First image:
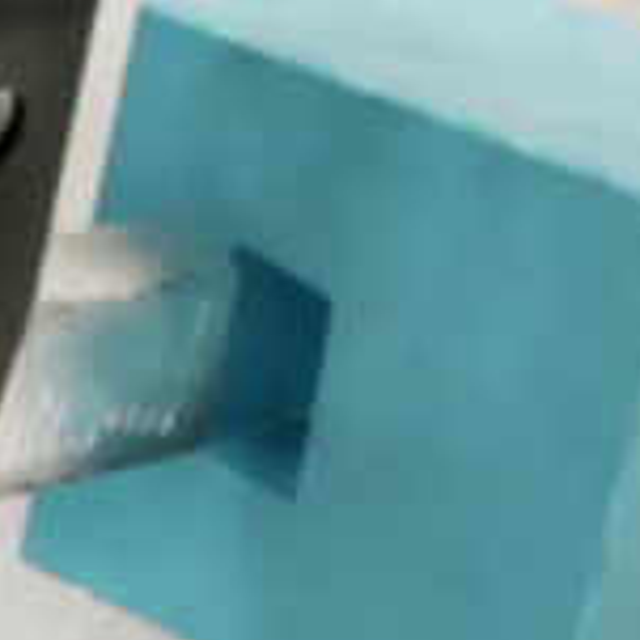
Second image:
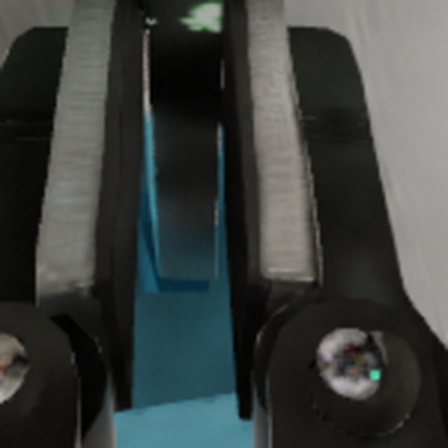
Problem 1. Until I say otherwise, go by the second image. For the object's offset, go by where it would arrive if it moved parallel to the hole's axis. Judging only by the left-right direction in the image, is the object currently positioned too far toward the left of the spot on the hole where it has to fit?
No

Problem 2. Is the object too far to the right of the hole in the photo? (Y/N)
Y

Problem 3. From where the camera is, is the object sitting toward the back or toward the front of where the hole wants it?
front

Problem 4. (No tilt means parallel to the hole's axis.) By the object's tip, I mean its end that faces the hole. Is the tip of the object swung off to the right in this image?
No.
